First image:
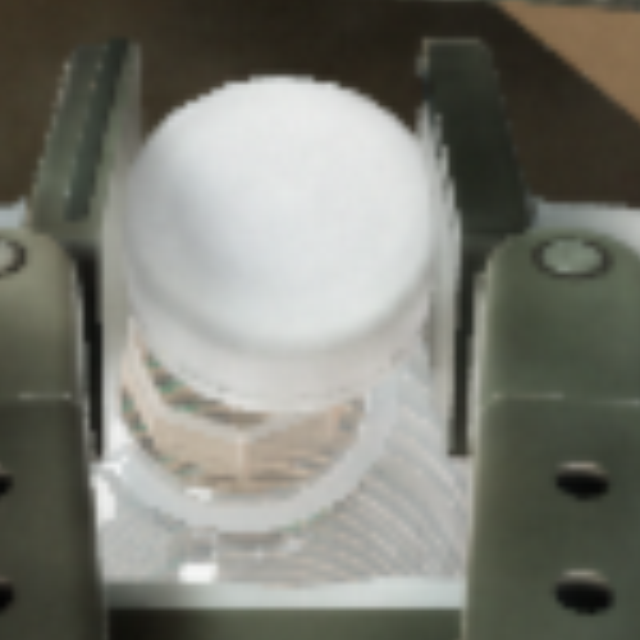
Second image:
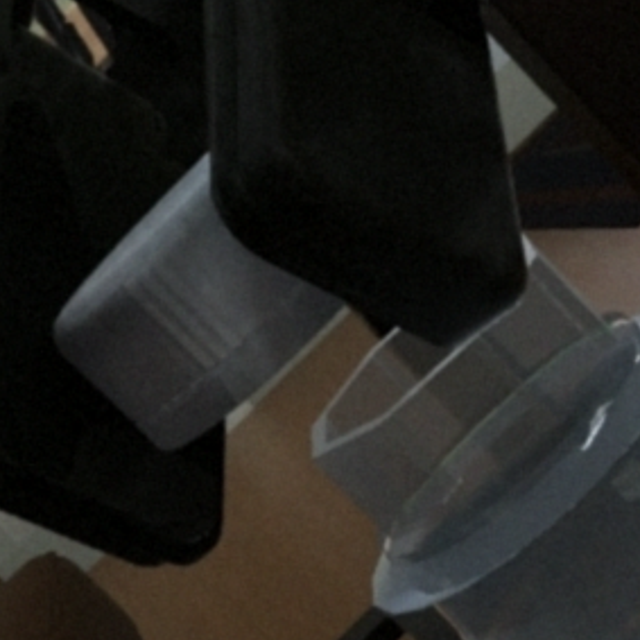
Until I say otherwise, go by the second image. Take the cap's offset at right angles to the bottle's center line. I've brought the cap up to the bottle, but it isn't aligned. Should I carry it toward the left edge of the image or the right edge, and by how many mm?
The right edge, 4.7 mm
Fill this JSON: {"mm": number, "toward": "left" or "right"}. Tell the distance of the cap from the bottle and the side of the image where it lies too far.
{"mm": 4.7, "toward": "left"}
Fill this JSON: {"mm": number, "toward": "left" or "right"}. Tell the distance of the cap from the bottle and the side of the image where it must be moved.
{"mm": 4.7, "toward": "right"}
